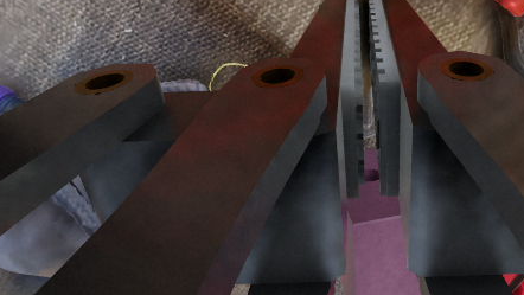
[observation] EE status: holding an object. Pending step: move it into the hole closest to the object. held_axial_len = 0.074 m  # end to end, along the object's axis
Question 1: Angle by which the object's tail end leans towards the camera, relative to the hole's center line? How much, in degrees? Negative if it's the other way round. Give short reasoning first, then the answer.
If it were straight, the object would be seen about 65° from end-on
It's seen about 47° from end-on
Its tail end leans 65 - 47 = 18° closer to the camera, so its leading end points farther from the camera
Answer: 18
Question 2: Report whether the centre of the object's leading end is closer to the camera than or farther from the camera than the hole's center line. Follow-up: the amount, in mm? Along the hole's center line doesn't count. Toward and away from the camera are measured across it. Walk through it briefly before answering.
Leading end at [367, 133], hole at [369, 175]
Gap along the axis ≈ 20.4 mm
Pushed straight in, it lands at [368, 188]
Its miss has a component of 12.7 px closer to the camera
Scale that way ≈ 1.55 px/mm
Offset = 12.7 / 1.55 = 8.2 mm
Answer: closer, 8.2 mm
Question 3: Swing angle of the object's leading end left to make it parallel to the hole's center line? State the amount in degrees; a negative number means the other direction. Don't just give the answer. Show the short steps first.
Leading end at [367, 133]
30 mm back along its center line: [365, 55]
If it were straight, that would be at [364, 44]
The difference has a component of 0.3 px right
At about 3.31 px/mm, that's 0.3 / 3.31 = 0.1 mm
Its tail end leans asin(0.1 / 30) = 0° that way
Answer: 0
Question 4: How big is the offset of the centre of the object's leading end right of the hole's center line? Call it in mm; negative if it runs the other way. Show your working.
Leading end at [367, 133], hole at [369, 175]
Gap along the axis ≈ 20.4 mm
Pushed straight in, it lands at [368, 188]
Its miss has a component of 1.8 px left
Scale that way ≈ 2.81 px/mm
Offset = 1.8 / 2.81 = 0.6 mm
Answer: -0.6
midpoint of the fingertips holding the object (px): [364, 31]
